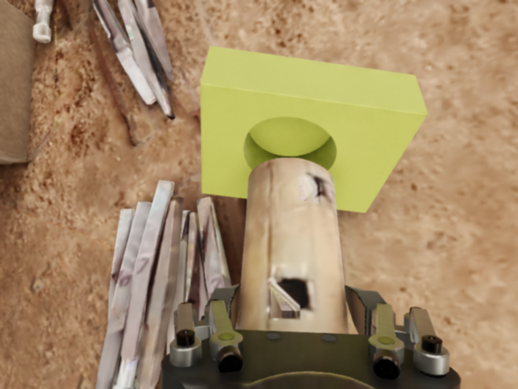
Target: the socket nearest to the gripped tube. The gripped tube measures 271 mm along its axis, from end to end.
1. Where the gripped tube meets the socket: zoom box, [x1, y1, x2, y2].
[170, 40, 470, 340]
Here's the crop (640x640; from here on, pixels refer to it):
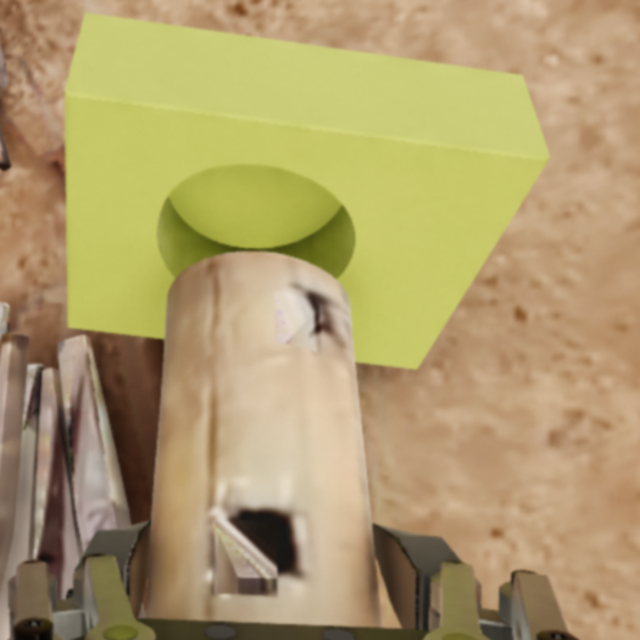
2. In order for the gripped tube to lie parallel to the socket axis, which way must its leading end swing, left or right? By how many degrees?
1.0 deg right
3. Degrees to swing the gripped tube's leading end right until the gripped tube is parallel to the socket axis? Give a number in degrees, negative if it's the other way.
1.0
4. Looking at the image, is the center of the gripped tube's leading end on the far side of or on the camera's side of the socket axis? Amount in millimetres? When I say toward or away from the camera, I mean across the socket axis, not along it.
26.4 mm to the far side
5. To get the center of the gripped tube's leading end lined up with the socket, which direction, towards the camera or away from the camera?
towards
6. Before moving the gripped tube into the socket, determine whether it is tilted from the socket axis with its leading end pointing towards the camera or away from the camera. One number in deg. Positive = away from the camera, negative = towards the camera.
-3.8
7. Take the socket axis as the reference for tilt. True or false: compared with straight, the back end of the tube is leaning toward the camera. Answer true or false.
false
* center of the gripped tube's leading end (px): (253, 306)
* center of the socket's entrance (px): (250, 243)
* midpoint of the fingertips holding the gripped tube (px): (261, 529)
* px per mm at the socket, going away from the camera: 2.2
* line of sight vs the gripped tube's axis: 54.7 deg
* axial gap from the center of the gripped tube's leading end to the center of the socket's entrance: 4.6 mm
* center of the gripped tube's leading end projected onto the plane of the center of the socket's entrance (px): (253, 296)
